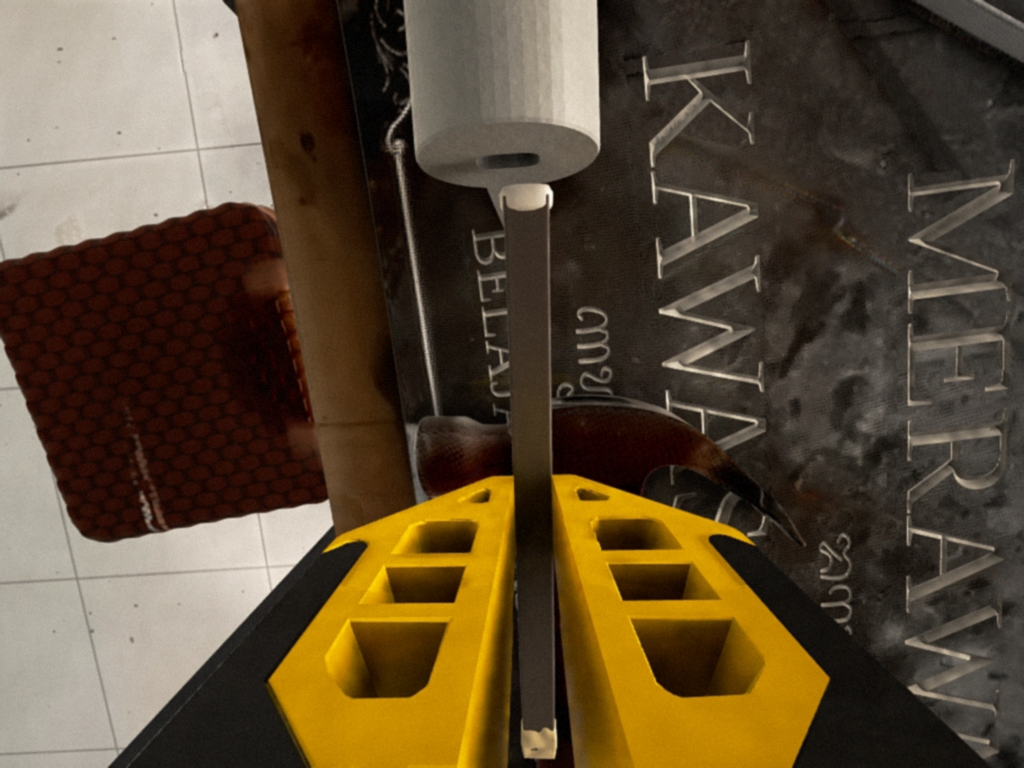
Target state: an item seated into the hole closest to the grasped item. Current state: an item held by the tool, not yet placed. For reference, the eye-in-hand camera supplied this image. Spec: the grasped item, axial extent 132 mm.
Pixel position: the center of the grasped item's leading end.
(525, 185)
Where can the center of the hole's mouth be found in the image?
(507, 161)
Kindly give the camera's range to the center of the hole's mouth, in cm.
9.0 cm
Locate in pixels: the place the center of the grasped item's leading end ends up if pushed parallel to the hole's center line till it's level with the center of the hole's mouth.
(524, 156)
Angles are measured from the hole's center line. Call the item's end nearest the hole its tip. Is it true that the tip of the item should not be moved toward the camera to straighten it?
Yes
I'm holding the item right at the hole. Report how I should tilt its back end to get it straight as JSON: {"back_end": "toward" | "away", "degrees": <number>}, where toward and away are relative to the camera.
{"back_end": "toward", "degrees": 6}
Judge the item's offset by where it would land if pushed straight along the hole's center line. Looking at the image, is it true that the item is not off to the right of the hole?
No
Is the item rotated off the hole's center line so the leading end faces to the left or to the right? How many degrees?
Right, 1°
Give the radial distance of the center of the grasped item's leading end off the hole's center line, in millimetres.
3.4 mm
